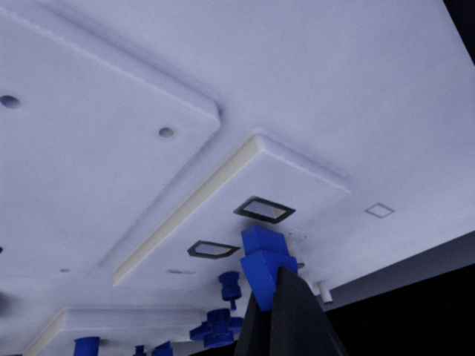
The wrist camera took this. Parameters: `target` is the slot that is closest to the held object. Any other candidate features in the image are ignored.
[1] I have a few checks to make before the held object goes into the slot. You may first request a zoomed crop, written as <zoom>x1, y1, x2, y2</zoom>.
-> <zoom>180, 170, 330, 320</zoom>
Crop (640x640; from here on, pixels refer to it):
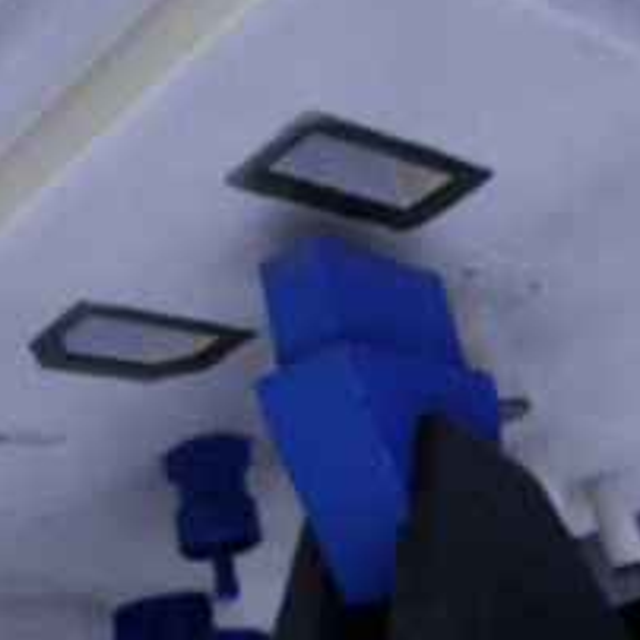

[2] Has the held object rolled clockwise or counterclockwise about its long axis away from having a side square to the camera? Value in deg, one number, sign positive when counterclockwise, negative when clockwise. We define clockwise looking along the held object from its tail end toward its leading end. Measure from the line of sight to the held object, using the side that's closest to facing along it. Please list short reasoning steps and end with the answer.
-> Across its leading end, its midline runs from (326, 283) to (381, 255)
Square to the camera, that would run from (317, 278) to (389, 261)
So it's rolled about 34° counterclockwise
Answer: 34

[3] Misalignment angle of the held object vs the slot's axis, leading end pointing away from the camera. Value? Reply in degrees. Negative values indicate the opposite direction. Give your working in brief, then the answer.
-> If it were straight, the held object would be seen about 65° from end-on
It's seen about 69° from end-on
Its tail end leans 69 - 65 = 4° away from the camera, so its leading end points towards the camera
Answer: -4

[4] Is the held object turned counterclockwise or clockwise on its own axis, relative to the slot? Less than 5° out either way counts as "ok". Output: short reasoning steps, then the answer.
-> Across its leading end, its midline runs from (326, 283) to (381, 255)
Matched to the slot, that would run from (328, 284) to (379, 254)
So it's rolled about 7° clockwise
Answer: clockwise

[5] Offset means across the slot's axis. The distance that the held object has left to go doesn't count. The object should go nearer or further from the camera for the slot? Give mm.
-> Nearer, 1.6 mm.

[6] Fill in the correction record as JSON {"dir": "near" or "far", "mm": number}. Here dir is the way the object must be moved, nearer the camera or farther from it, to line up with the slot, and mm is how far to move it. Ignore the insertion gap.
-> {"dir": "near", "mm": 1.6}

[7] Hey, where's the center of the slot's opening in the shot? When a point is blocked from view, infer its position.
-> (364, 177)

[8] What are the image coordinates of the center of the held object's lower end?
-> (353, 269)

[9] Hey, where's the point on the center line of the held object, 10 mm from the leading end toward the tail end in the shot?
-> (379, 381)

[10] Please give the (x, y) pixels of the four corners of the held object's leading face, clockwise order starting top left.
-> (257, 264), (314, 234), (441, 274), (386, 300)

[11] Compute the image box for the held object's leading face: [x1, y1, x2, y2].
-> [257, 234, 441, 300]

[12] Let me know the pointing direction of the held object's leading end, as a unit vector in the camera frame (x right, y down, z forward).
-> [-0.17, -0.81, 0.56]

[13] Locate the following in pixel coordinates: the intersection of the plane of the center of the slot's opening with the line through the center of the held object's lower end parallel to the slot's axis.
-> (334, 194)
